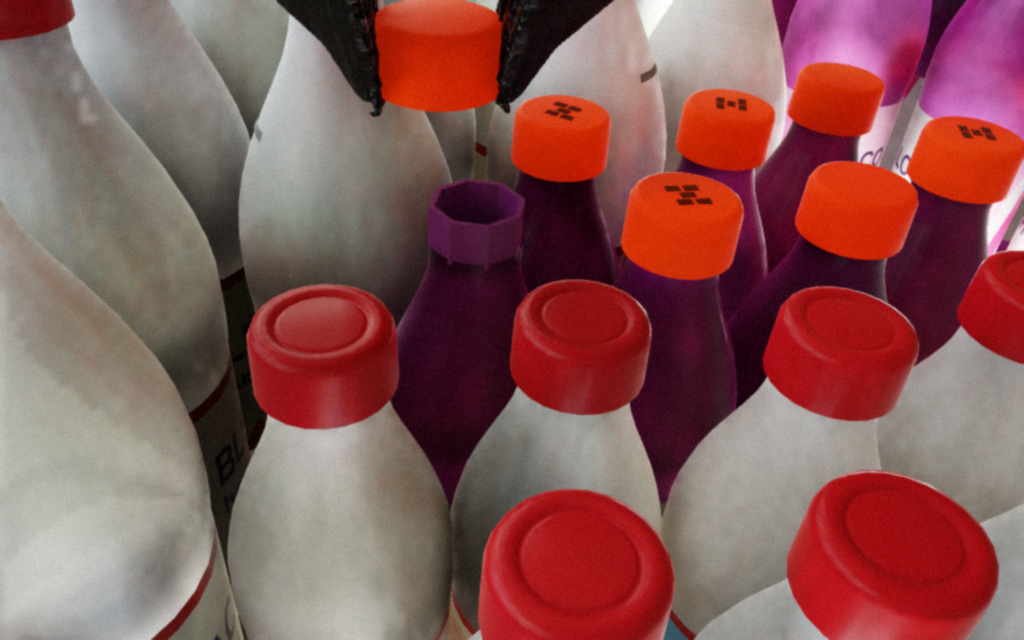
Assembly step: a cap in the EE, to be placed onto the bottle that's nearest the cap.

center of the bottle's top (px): (477, 202)
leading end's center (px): (438, 84)
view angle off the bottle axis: 60.6 degrees
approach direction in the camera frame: [-0.06, 0.79, 0.61]
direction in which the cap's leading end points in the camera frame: [-0.05, 0.79, 0.61]
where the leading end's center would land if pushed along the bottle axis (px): (437, 197)
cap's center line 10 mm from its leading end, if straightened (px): (438, 41)
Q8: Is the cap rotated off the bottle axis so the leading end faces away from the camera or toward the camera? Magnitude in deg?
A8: 0.3 degrees away
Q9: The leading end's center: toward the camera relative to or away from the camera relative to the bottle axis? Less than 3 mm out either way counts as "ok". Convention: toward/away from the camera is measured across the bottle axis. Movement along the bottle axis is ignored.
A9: ok
